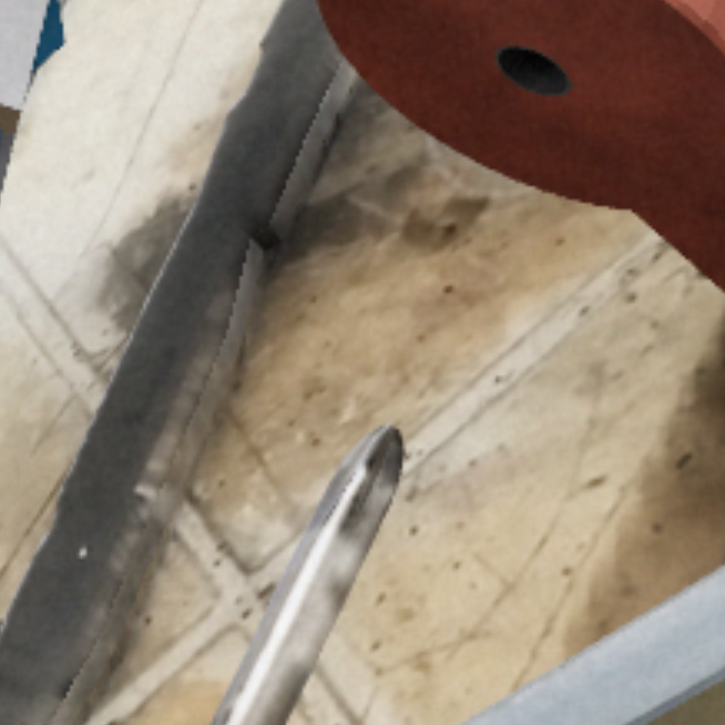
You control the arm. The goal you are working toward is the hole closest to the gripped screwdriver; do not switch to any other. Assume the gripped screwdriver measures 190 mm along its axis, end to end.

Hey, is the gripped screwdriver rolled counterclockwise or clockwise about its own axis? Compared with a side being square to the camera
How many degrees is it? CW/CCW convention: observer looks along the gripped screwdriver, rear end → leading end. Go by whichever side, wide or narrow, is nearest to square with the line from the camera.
32° clockwise
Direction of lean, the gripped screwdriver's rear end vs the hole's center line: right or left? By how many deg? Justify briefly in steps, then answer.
Leading end at (393, 425)
20 mm back along its center line: (287, 641)
If it were straight, that would be at (280, 642)
The difference has a component of 5.9 px right
At about 12.98 px/mm, that's 5.9 / 12.98 = 0.5 mm
Its rear end leans asin(0.5 / 20) = 1° that way, so its leading end points left
=> 1° right
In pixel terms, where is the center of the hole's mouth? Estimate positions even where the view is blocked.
(533, 71)
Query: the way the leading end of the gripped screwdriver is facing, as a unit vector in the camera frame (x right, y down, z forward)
[0.45, -0.85, 0.27]
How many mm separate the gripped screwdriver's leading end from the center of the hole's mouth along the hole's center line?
33.0 mm
